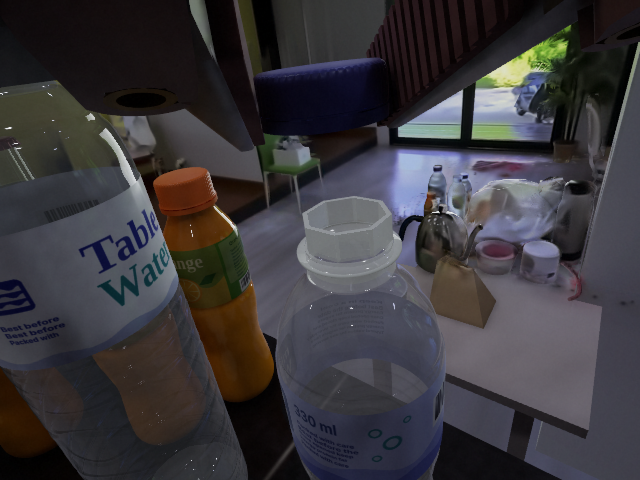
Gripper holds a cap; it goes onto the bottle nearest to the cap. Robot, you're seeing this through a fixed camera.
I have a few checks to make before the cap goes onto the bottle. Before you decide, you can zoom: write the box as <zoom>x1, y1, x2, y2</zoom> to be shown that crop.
<zoom>230, 0, 530, 300</zoom>
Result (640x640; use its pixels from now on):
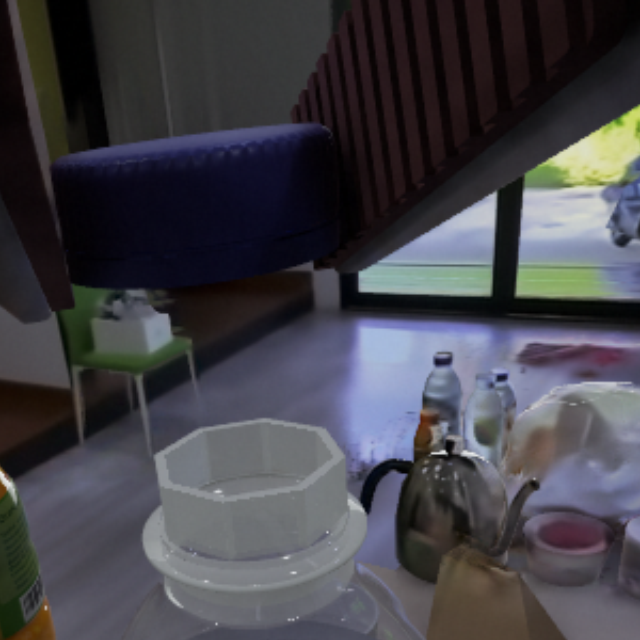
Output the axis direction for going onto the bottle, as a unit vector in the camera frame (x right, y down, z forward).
[0.12, 0.87, 0.47]
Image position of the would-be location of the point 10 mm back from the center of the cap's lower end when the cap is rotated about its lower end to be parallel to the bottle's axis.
(189, 160)
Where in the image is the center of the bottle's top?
(246, 455)
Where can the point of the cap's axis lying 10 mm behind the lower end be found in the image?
(189, 160)
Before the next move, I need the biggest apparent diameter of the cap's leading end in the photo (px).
277 px
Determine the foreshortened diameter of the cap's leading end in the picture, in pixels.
49 px
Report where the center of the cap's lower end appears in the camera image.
(200, 255)
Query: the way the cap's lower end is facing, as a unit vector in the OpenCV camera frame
[0.12, 0.88, 0.46]
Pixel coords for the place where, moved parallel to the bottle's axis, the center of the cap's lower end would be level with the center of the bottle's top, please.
(224, 468)
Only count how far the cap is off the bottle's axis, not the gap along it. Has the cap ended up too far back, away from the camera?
No
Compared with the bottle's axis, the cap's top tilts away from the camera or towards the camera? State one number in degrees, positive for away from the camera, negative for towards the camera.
1
